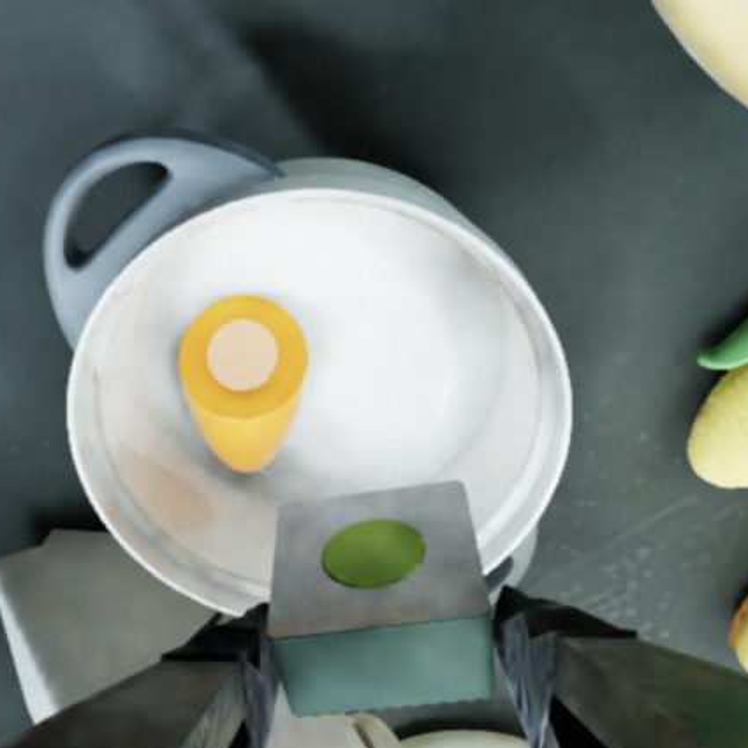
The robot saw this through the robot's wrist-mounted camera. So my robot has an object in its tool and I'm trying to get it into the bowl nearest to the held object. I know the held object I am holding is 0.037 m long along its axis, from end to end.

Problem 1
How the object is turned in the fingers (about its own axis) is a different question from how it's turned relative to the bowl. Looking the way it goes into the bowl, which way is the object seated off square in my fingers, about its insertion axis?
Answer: Counterclockwise
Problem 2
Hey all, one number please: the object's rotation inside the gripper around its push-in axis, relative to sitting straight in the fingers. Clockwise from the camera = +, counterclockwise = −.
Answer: -8.1°
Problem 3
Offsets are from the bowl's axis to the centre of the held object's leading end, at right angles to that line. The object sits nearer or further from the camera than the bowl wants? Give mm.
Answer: Further, 1.3 mm.
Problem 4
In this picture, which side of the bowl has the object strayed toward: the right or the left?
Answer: It has strayed toward the right.
